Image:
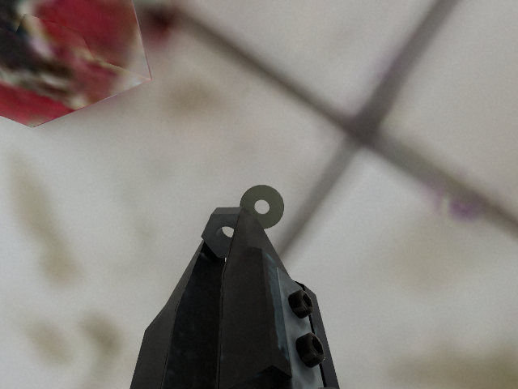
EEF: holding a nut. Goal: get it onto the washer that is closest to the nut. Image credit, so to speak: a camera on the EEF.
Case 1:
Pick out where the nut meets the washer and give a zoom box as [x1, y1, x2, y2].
[140, 150, 310, 320]
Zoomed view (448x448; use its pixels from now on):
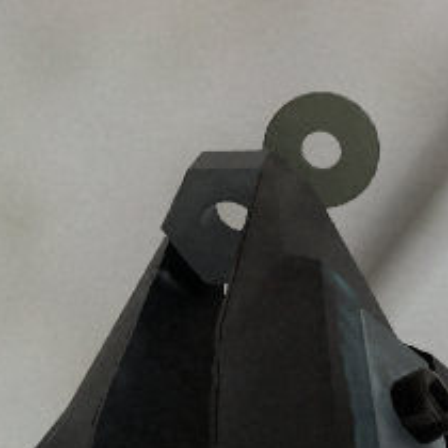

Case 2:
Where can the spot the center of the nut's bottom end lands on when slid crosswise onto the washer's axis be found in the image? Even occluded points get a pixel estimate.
(311, 165)

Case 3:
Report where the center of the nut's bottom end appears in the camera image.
(244, 204)

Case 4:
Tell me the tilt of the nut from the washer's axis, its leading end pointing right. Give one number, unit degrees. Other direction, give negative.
2

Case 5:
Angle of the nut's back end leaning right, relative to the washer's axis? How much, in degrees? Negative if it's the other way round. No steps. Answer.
-2

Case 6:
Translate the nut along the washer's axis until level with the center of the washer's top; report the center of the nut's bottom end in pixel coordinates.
(257, 187)

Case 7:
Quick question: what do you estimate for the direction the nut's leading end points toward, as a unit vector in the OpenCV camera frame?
[0.16, -0.30, 0.94]

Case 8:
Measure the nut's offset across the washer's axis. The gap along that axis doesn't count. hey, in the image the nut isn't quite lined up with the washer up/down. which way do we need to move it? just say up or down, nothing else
up

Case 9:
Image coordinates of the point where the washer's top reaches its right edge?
(379, 153)

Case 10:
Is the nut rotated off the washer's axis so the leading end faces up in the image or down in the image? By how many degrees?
Up, 9 degrees

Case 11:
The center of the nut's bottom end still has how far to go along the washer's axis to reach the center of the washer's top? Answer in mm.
Unclear when looking along the axis: about 6 to 19 mm. A side view would help.

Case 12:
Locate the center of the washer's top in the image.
(320, 151)

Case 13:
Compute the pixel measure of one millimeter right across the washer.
7.4

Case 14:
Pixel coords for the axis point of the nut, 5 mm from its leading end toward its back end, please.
(234, 220)
